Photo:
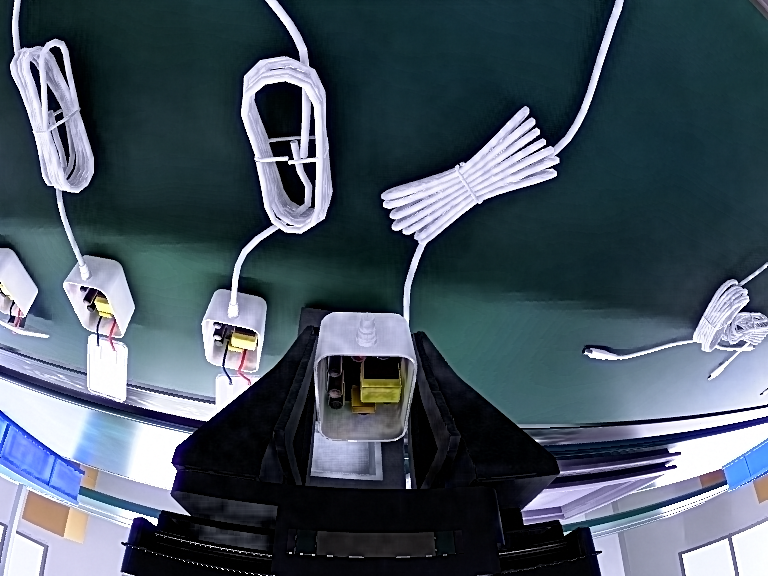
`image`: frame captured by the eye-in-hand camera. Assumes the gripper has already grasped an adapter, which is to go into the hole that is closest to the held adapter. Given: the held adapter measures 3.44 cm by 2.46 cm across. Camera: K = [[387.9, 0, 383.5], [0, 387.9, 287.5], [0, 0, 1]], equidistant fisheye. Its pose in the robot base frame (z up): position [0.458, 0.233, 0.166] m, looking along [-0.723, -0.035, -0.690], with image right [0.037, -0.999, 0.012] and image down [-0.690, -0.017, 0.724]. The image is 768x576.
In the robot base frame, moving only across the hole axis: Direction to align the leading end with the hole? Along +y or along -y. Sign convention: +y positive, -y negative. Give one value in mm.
+6.0
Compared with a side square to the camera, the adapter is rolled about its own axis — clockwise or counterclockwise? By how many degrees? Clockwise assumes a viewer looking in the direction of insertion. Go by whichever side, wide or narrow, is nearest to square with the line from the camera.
Counterclockwise, 3 degrees
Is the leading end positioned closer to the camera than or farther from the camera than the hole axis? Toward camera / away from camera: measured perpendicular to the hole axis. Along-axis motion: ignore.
Farther
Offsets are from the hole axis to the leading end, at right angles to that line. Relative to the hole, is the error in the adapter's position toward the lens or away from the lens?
Away from the lens
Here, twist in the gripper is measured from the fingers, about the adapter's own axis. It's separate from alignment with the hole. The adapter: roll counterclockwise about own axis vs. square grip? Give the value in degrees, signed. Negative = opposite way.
+1
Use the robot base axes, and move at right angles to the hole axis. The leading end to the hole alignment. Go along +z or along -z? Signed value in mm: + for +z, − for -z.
+4.7
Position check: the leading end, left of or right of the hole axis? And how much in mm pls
Right, 4.2 mm
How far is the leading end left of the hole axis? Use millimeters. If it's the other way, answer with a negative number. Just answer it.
-4.2
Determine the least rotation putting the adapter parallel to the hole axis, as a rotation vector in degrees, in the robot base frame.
[-3, -14, -8]
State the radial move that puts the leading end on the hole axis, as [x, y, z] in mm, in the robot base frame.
[1.1, 6.0, 4.7]
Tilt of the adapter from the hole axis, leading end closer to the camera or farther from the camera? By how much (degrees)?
Closer, 11 degrees
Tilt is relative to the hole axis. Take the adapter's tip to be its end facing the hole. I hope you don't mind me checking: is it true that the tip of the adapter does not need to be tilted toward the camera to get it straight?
Yes
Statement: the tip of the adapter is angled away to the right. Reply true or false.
true
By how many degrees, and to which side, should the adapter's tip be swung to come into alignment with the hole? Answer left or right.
12 degrees, left
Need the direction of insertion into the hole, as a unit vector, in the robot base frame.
[-0.98, 0.19, 0.00]
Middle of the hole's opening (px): x=338, y=447
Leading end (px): x=361, y=418
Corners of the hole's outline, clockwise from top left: x=303, y=420, x=375, y=426, x=375, y=475, x=299, y=469
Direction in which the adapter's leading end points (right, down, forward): [-0.07, 0.84, 0.53]
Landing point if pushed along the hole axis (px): x=352, y=440
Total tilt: 16 degrees
